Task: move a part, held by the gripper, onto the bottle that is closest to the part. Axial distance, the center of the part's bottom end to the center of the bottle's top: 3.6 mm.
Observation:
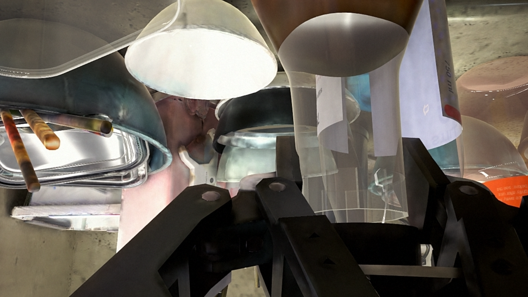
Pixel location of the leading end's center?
(354, 229)
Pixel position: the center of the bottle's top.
(352, 217)
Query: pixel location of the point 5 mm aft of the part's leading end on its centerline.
(354, 245)
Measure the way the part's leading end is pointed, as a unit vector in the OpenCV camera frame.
[0.02, -0.96, 0.27]
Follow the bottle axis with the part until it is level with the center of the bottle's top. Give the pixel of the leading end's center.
(353, 218)
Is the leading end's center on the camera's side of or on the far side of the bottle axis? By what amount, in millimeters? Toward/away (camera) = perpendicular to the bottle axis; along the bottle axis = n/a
Can't tell exactly from this view: probably between 0.0 mm and 10.0 mm to the far side. I'd look again from closer, or from another side.
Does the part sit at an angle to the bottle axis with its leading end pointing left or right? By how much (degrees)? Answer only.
Right, 1°
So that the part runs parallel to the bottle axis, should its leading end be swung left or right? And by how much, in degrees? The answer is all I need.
Left, 1°
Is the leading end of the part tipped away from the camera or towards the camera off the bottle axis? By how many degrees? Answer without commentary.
Towards, 1°
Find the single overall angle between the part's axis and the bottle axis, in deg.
1°
